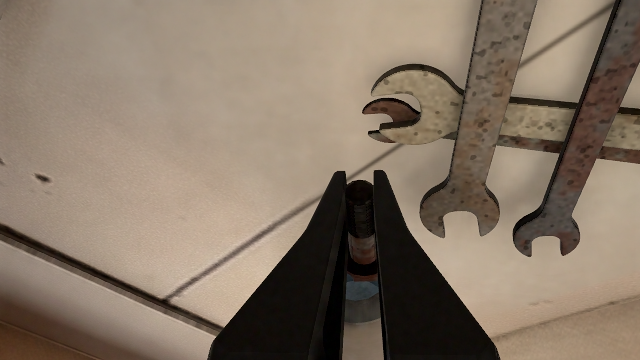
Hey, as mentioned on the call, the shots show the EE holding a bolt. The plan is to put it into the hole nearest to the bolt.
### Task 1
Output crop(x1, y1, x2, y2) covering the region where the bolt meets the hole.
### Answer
crop(270, 160, 450, 340)
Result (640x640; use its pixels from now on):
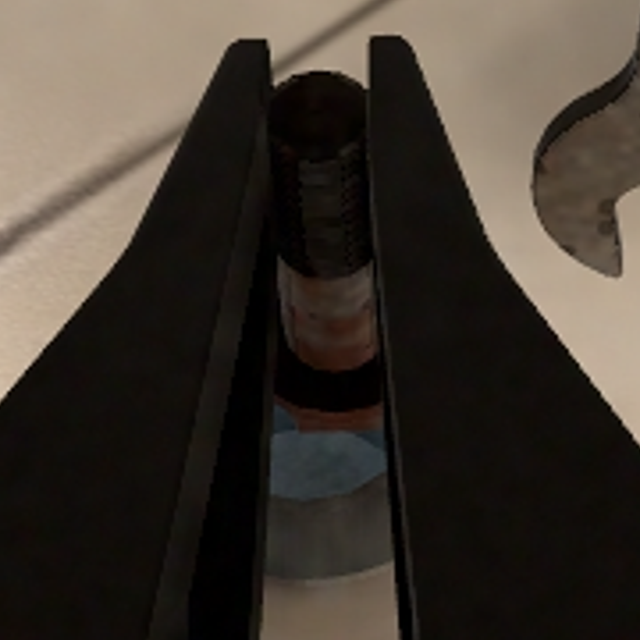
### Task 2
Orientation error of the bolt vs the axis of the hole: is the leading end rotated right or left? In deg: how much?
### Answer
right, 1 degree
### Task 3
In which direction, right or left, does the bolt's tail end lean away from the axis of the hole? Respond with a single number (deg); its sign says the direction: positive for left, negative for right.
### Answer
+1
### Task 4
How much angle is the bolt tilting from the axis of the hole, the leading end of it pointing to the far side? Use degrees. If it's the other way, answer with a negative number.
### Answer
+1
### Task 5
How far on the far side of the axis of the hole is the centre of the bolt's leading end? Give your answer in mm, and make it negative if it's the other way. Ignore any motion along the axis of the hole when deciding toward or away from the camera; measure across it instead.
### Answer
+2
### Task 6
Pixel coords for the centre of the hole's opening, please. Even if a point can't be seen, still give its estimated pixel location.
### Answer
(304, 398)
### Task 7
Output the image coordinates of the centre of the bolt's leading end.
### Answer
(338, 375)
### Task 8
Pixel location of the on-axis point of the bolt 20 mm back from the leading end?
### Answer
(330, 264)
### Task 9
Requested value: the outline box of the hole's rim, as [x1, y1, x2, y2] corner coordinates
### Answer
[195, 306, 415, 497]
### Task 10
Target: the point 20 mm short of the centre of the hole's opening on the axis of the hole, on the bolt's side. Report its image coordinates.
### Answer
(296, 287)
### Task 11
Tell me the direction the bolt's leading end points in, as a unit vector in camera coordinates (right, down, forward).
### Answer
[0.11, 0.64, 0.76]
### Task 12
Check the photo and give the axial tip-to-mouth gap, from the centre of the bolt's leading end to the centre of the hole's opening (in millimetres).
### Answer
1 mm
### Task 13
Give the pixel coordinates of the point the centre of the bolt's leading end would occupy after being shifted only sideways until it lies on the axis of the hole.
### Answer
(304, 391)
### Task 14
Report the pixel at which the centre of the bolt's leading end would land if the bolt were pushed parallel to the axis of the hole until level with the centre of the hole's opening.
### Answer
(339, 382)
